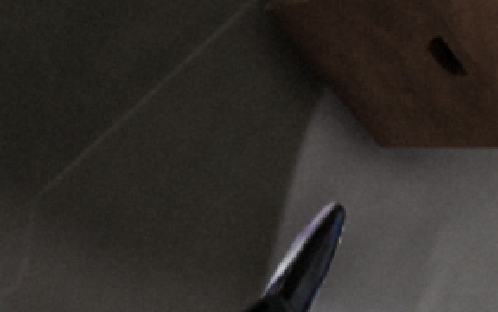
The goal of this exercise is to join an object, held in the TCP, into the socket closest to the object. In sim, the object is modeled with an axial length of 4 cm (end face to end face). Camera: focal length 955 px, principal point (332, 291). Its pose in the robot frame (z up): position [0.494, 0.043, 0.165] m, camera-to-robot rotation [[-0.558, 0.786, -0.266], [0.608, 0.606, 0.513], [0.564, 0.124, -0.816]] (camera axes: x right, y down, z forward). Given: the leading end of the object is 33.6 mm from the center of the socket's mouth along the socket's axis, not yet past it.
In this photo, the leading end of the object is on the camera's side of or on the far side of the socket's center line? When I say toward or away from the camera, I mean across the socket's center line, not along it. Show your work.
Leading end at (334, 206), socket at (445, 57)
Gap along the axis ≈ 33.6 mm
Pushed straight in, it lands at (447, 51)
Its miss has a component of 6.1 px towards the camera
Scale that way ≈ 3.15 px/mm
Offset = 6.1 / 3.15 = 1.9 mm
=> camera's side
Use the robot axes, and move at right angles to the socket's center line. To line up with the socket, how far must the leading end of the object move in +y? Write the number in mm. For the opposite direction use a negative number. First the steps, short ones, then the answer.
Move right ≈ 0.3 mm, along [0.00, 0.87, 0.49]
Move away from the camera ≈ 1.9 mm, along [0.00, 0.49, -0.87]
y: 0.3 × 0.87 + 1.9 × 0.49 = 1.2 mm
=> 1.2
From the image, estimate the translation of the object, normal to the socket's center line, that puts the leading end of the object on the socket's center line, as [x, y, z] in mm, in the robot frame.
[0.0, 1.2, -1.6]
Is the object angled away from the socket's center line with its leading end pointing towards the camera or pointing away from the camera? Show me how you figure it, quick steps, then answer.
Leading end at (334, 206)
10 mm back along its center line: (308, 256)
If it were straight, that would be at (298, 255)
The difference has a component of 3.4 px towards the camera
At about 1.81 px/mm, that's 3.4 / 1.81 = 1.9 mm
Its tail end leans asin(1.9 / 10) = 11° that way, so its leading end points away from the camera
=> away
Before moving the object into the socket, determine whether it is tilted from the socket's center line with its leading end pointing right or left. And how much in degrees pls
7° left
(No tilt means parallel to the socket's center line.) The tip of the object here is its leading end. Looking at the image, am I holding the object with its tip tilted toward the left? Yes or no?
Yes
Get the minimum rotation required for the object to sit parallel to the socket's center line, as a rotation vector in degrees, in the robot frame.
[0, 13, -1]
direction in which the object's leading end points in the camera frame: [0.41, -0.80, 0.43]
